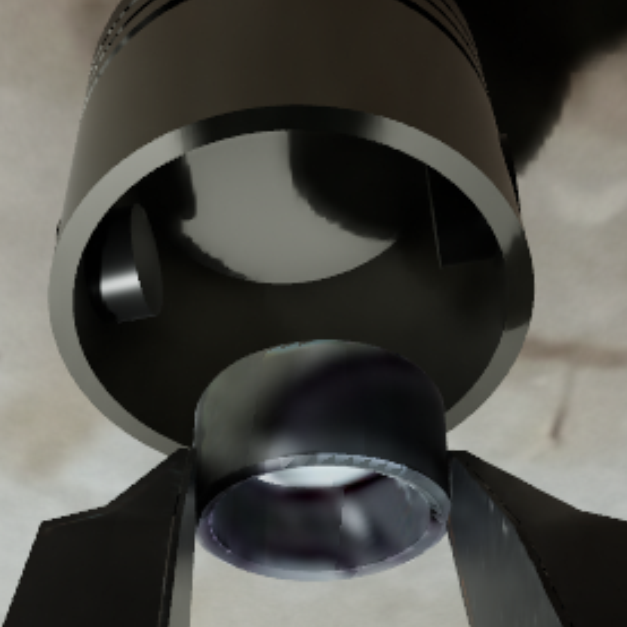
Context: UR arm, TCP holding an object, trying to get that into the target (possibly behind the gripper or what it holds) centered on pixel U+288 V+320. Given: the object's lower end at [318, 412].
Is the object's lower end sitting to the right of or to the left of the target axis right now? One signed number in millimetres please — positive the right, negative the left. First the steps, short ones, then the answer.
Leading end at [318, 412], target at [288, 320]
Gap along the axis ≈ 14.1 mm
Pushed straight in, it lands at [314, 334]
Its miss has a component of 25.0 px to the right
Scale that way ≈ 7.83 px/mm
Offset = 25.0 / 7.83 = 3.2 mm
Answer: 3.2

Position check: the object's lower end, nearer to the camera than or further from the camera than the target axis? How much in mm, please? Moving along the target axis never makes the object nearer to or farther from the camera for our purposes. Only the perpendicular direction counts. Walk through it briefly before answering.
Leading end at [318, 412], target at [288, 320]
Gap along the axis ≈ 14.1 mm
Pushed straight in, it lands at [314, 334]
Its miss has a component of 15.9 px further from the camera
Scale that way ≈ 5.91 px/mm
Offset = 15.9 / 5.91 = 2.7 mm
Answer: 2.7 mm further

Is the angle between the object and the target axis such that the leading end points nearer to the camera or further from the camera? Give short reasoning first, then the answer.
Leading end at [318, 412]
10 mm back along its center line: [321, 483]
If it were straight, that would be at [321, 474]
The difference has a component of 11.0 px further from the camera
At about 5.77 px/mm, that's 11.0 / 5.77 = 1.9 mm
Its back end leans asin(1.9 / 10) = 11° that way, so its leading end points nearer to the camera
Answer: nearer
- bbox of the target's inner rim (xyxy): [73, 129, 507, 465]
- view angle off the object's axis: 56°
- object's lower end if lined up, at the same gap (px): [291, 397]
